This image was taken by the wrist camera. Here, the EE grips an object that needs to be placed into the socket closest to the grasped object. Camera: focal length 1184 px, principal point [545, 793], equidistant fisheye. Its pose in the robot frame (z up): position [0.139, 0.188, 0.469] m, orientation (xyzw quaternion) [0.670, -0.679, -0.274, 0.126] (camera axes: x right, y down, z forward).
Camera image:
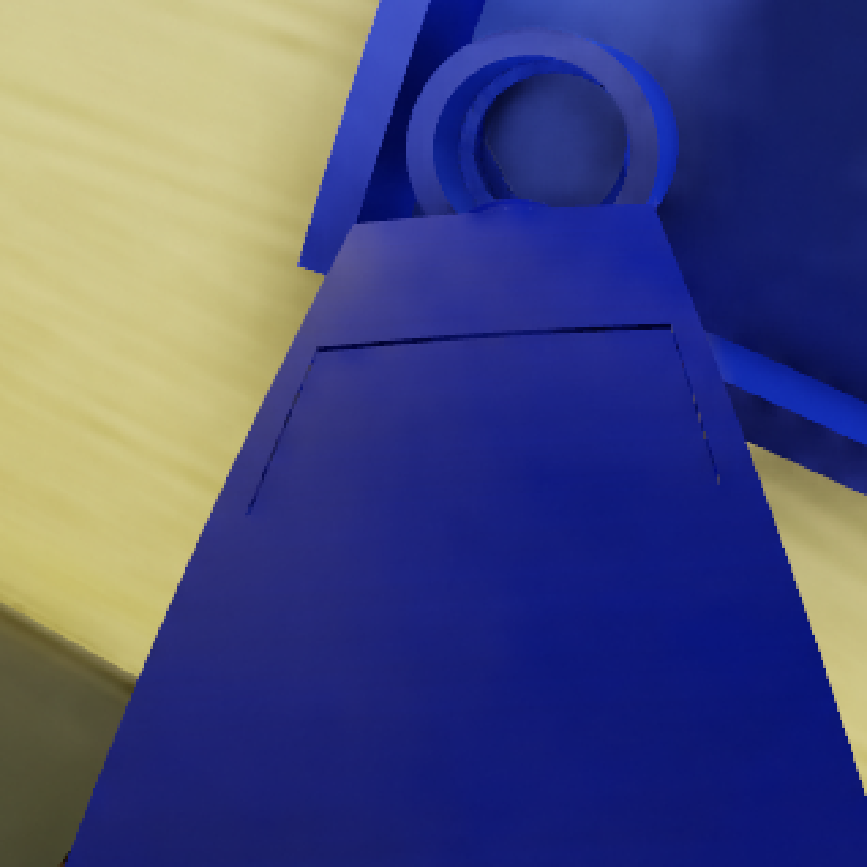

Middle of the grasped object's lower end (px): [514, 275]
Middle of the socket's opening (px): [529, 150]
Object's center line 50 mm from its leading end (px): [507, 447]
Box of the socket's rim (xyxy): [433, 55, 629, 245]
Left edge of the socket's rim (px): [432, 151]
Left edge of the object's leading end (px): [429, 279]
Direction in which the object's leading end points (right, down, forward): [-0.01, -0.67, 0.74]
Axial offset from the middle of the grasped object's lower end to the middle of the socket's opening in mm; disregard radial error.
Hard to tell from nearly end-on: roughly 3 to 19 mm. A look from the side would settle it.
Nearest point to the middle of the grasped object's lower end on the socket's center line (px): [520, 152]
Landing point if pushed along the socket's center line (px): [523, 269]
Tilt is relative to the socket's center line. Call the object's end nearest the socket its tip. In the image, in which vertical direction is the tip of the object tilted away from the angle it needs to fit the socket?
Up
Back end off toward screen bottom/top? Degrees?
Toward screen bottom, 9°
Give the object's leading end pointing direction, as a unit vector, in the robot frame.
[0.16, 0.20, -0.97]
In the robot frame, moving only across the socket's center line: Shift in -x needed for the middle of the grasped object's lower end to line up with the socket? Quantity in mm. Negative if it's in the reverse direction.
-15.2
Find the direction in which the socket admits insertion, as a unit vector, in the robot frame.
[0.00, 0.00, -1.00]
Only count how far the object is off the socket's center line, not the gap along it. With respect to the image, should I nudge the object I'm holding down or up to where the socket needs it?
up
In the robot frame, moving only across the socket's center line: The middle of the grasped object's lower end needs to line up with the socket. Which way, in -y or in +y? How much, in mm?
-y, 2.0 mm
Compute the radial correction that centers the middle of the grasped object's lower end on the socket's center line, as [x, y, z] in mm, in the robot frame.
[15.2, -2.0, 0.0]
